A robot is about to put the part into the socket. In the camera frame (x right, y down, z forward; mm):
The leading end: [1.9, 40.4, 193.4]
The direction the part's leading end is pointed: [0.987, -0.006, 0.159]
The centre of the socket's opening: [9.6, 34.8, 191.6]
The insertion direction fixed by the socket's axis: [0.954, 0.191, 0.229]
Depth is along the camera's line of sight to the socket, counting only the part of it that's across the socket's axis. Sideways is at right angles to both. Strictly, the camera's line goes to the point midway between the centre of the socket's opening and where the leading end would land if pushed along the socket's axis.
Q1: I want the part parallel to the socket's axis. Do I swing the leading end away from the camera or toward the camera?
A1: away
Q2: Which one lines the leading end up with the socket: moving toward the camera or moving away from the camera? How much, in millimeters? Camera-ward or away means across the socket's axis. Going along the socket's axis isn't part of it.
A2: toward, 4.4 mm
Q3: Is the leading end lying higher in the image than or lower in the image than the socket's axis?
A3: lower
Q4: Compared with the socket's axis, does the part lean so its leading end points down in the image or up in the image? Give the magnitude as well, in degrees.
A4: up, 11 deg
